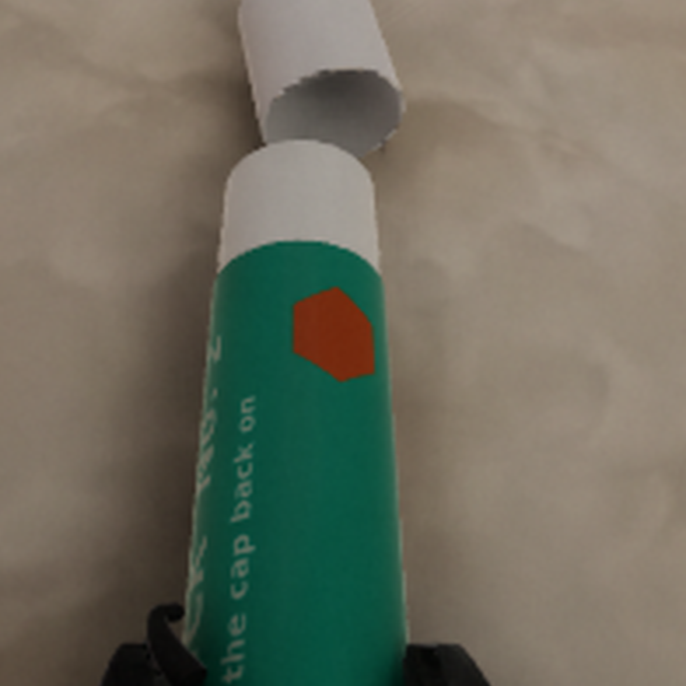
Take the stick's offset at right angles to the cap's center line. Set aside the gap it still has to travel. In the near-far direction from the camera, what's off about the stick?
It's too near the camera.

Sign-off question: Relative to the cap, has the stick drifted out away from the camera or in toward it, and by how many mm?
In toward the camera, 4 mm

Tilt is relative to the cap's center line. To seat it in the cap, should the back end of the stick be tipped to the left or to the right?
right

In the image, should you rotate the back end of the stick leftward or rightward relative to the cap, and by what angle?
Rightward, 10°

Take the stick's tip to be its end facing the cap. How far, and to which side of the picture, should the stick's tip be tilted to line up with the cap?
10° to the left

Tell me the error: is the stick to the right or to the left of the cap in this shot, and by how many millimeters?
To the left, 6 millimeters

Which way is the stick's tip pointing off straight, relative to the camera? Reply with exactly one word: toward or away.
away

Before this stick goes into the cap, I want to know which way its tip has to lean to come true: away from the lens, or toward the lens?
Toward the lens
